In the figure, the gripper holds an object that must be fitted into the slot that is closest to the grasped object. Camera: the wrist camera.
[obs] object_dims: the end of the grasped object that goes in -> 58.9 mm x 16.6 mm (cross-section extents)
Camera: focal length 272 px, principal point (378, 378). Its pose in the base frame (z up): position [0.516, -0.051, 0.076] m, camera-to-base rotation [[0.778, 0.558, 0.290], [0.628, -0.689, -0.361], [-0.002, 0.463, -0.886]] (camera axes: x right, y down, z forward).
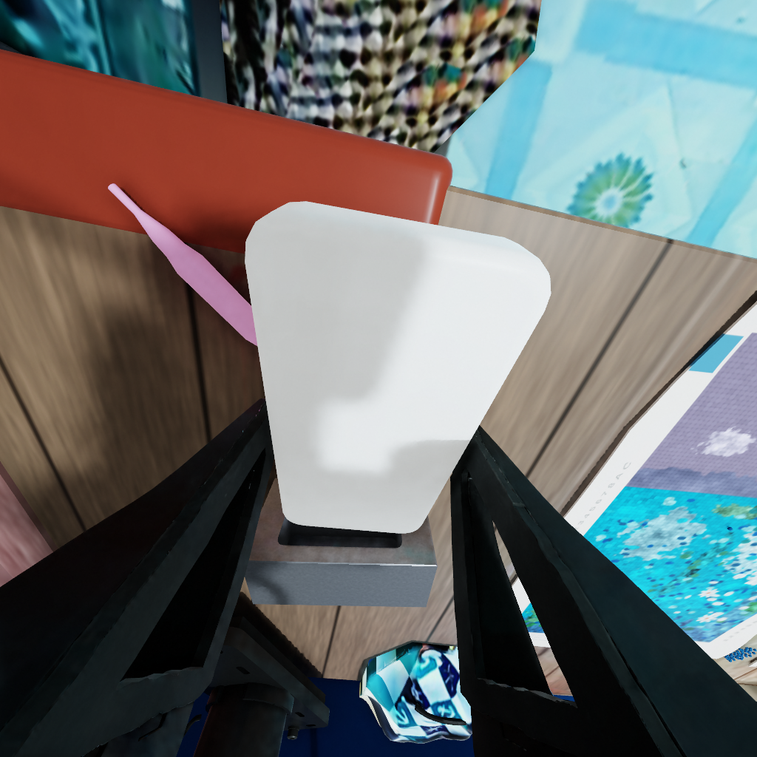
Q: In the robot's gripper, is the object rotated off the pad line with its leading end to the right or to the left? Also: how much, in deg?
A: 0°
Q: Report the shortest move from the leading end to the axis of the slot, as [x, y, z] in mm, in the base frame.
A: [-4.8, -3.4, -4.0]
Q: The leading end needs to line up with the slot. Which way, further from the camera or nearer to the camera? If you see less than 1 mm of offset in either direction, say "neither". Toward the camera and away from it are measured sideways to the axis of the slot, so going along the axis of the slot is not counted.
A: Further
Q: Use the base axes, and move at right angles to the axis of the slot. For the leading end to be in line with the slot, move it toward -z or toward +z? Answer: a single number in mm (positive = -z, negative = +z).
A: 4.0
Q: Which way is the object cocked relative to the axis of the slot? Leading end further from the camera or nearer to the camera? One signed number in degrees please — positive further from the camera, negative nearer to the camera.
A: 13
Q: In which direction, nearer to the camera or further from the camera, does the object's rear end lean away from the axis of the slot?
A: Nearer
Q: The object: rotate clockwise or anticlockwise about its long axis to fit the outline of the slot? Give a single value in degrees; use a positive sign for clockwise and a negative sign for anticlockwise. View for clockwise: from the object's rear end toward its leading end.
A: 0
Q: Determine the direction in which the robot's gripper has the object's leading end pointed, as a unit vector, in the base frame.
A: [0.49, -0.85, -0.22]
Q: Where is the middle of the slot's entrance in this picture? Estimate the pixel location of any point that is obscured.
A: (341, 529)
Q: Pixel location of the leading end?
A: (353, 512)
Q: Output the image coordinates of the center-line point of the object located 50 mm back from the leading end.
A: (367, 447)
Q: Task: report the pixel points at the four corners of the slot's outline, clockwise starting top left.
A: (286, 511), (399, 515), (402, 548), (275, 545)
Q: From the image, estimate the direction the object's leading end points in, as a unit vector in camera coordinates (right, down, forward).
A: [-0.15, 0.75, 0.64]
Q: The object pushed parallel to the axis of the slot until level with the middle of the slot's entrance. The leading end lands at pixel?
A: (352, 537)
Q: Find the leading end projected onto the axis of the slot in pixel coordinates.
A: (341, 504)
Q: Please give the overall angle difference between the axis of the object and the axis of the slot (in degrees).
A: 14°
